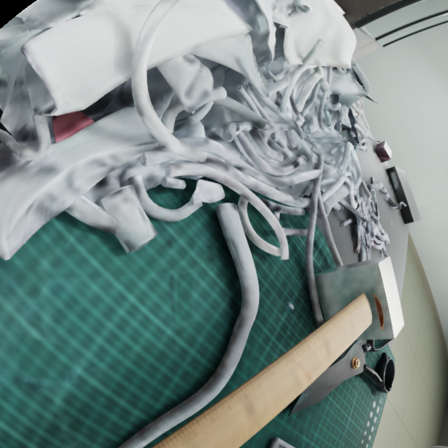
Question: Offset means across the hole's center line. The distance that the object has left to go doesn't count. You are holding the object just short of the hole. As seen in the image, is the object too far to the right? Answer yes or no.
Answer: No

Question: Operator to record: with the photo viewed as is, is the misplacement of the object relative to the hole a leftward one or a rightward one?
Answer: Leftward

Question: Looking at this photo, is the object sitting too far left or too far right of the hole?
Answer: It's sitting too far left.

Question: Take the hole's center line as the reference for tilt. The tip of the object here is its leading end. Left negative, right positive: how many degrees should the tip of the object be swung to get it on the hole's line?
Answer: -1.7°

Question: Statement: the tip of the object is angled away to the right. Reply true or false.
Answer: true

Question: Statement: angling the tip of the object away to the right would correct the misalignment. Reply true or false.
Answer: false

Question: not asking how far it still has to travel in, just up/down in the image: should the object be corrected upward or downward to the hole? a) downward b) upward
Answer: a

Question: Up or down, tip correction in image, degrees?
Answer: Down 3.4°

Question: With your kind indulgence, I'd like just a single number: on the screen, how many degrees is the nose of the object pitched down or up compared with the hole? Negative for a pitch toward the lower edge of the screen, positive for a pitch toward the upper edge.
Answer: +3.4°
